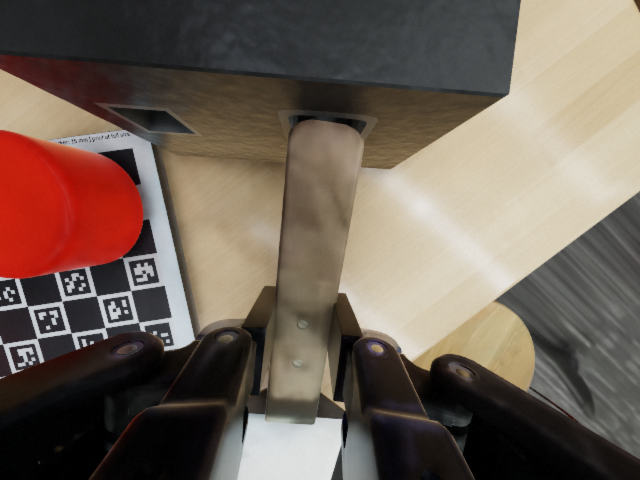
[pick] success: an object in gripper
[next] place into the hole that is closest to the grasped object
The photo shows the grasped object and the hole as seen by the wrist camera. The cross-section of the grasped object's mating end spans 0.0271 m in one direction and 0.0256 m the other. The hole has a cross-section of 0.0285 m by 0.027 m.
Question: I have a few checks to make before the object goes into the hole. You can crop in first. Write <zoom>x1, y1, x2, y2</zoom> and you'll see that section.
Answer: <zoom>120, 20, 500, 400</zoom>
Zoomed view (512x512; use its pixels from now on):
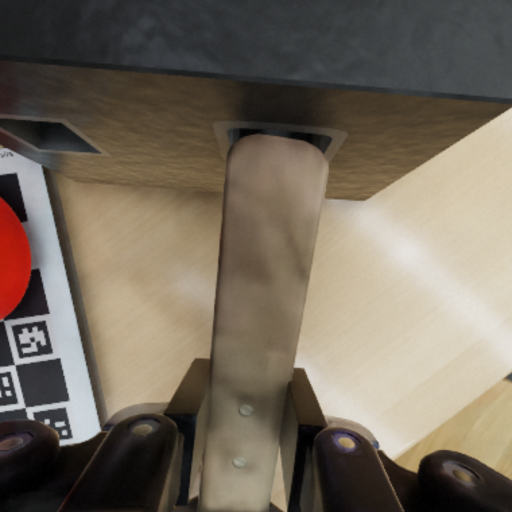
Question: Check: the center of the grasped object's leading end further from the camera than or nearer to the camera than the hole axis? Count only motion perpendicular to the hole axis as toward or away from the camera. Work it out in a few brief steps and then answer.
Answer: Leading end at x=278, y=153, hole at x=276, y=154
Gap along the axis ≈ 1.4 mm
Pushed straight in, it lands at x=278, y=148
Its miss has a component of 5.5 px nearer to the camera
Scale that way ≈ 1.45 px/mm
Offset = 5.5 / 1.45 = 3.8 mm
Final answer: Nearer
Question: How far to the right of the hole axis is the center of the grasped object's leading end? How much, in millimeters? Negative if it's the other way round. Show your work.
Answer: Leading end at x=278, y=153, hole at x=276, y=154
Gap along the axis ≈ 1.4 mm
Pushed straight in, it lands at x=278, y=148
Its miss has a component of 1.2 px to the right
Scale that way ≈ 3.46 px/mm
Offset = 1.2 / 3.46 = 0.3 mm
Final answer: 0.3
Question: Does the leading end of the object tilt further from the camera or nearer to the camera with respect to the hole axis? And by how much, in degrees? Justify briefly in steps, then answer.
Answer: Leading end at x=278, y=153
50 mm back along its center line: x=256, y=326
If it were straight, that would be at x=268, y=328
The difference has a component of 0.3 px further from the camera
At about 0.67 px/mm, that's 0.3 / 0.67 = 0.4 mm
Its tail end leans asin(0.4 / 50) = 0° that way
Final answer: 0 deg
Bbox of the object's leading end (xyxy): [244, 128, 313, 172]
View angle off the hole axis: 69 deg
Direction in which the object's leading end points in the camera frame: [0.12, -0.99, -0.10]
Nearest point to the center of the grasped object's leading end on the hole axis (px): x=276, y=159
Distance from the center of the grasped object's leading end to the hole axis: 3.8 mm
